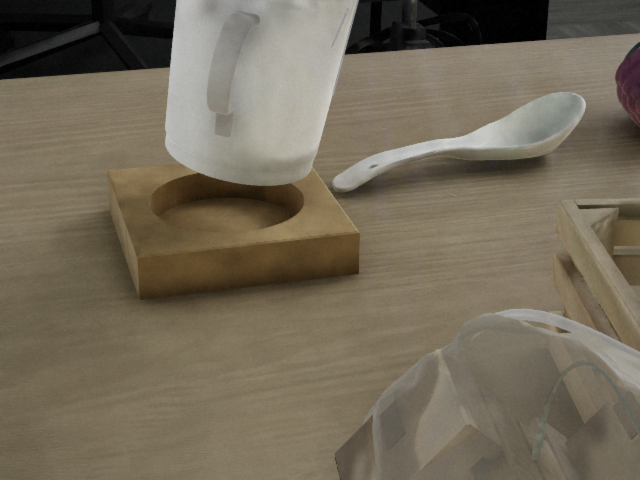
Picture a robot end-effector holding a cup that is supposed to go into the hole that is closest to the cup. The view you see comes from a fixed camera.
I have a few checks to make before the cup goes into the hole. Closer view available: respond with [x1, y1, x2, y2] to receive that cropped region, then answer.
[10, 0, 390, 380]
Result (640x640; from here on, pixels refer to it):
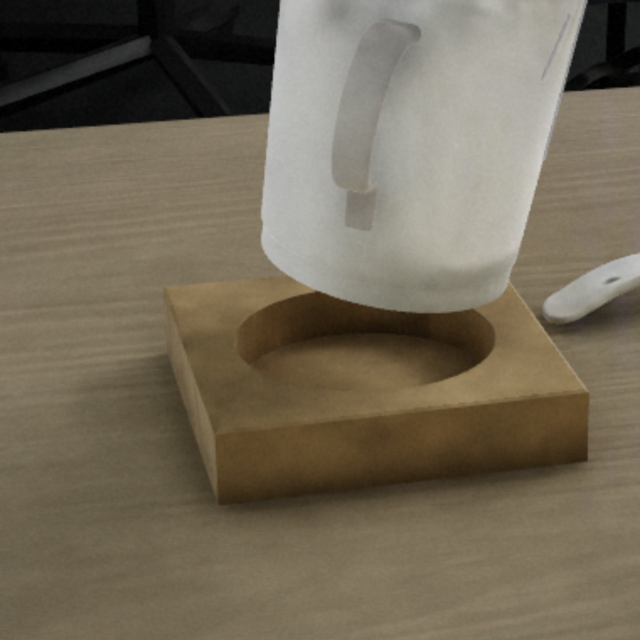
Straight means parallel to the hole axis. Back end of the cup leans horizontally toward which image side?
Right
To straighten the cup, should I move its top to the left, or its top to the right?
Top to the left
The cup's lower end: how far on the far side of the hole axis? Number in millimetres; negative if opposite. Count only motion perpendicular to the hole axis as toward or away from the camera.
5.5
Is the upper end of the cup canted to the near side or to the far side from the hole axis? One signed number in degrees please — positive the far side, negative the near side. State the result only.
-1
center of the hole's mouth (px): (365, 336)
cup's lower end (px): (385, 259)
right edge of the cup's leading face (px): (507, 277)
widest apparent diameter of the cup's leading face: 250 px
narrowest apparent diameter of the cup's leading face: 95 px
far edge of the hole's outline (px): (365, 286)
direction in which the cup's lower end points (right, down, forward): [-0.19, 0.88, 0.43]
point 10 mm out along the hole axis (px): (364, 301)
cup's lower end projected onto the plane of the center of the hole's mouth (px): (386, 327)
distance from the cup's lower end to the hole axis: 7.8 mm
